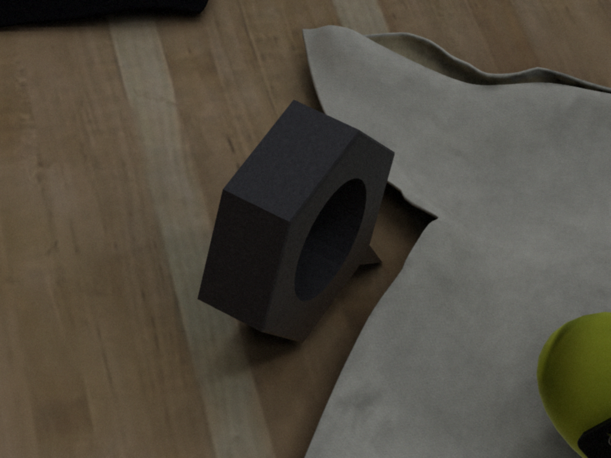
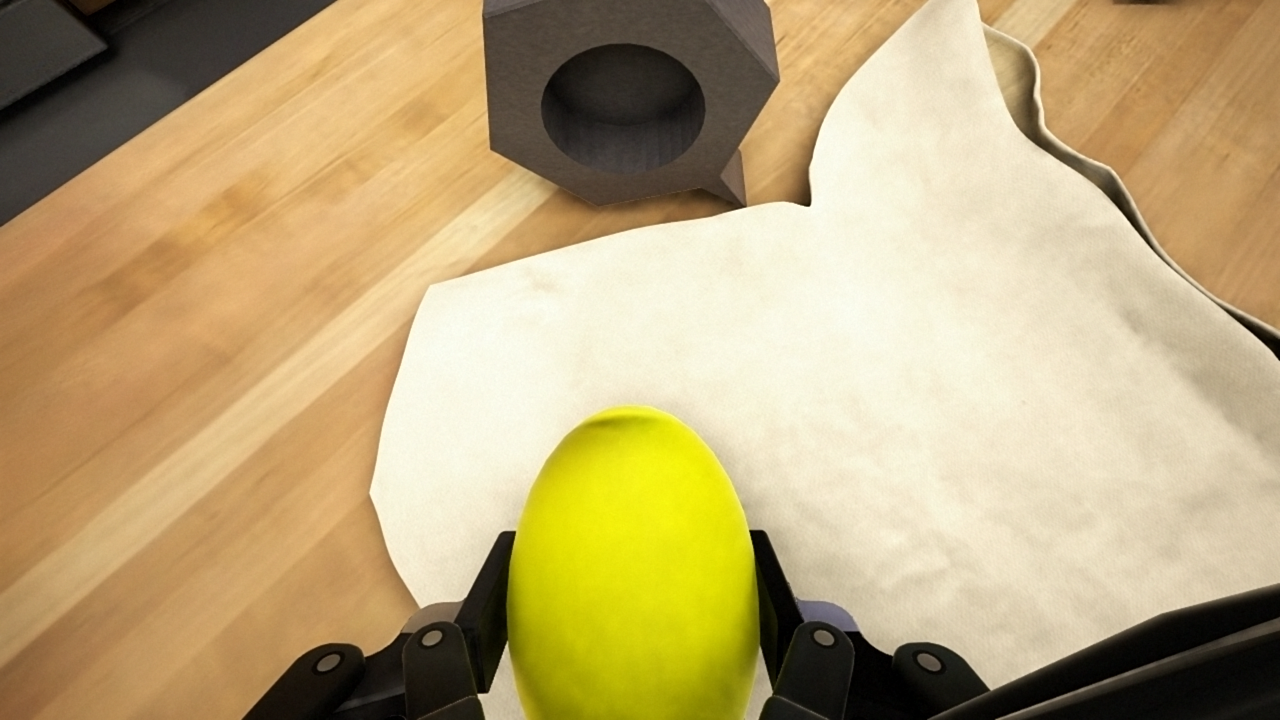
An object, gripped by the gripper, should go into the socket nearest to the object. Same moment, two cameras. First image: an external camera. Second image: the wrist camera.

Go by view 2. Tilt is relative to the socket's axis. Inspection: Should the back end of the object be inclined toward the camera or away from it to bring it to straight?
The back end should be inclined 6° toward the camera.
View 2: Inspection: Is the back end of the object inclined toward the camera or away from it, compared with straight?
The back end is inclined 6° away from the camera.
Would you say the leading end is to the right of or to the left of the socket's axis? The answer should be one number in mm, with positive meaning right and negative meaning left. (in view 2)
0
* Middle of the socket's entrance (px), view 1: [331, 240]
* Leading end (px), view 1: [544, 344]
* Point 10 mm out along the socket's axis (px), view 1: [349, 249]
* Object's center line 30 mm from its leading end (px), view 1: [603, 378]
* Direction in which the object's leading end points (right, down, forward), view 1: [-0.83, -0.48, 0.27]
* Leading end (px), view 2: [629, 404]
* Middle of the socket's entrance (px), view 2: [623, 119]
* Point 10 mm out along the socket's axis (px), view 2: [624, 140]
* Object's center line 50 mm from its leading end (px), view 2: [633, 573]
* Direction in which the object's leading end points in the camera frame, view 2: [-0.03, -0.98, 0.20]
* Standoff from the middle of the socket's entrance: 112 mm
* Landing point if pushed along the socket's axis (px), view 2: [623, 119]
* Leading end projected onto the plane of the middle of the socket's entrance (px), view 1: [330, 240]
